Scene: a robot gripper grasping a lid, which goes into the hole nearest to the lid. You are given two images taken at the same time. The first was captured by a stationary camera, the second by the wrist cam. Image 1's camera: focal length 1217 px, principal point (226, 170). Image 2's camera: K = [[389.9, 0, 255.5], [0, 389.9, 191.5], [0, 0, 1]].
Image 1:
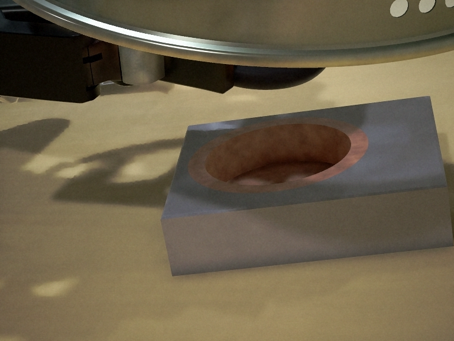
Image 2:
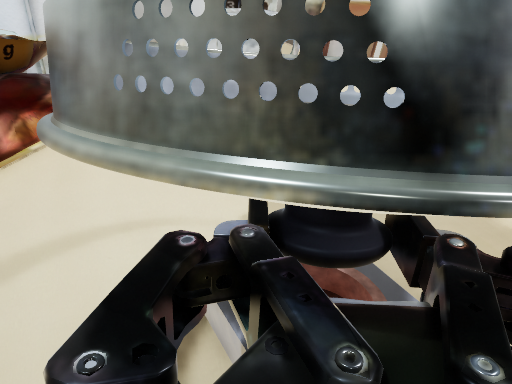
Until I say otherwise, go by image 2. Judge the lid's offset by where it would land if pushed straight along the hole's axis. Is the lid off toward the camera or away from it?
toward
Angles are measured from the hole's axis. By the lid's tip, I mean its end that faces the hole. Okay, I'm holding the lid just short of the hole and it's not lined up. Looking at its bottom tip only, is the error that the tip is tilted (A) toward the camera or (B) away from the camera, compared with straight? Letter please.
A
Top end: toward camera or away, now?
away
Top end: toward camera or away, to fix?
toward
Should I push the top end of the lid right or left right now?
Right
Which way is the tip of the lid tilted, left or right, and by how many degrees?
Right, 3 degrees
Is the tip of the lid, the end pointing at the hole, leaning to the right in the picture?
Yes
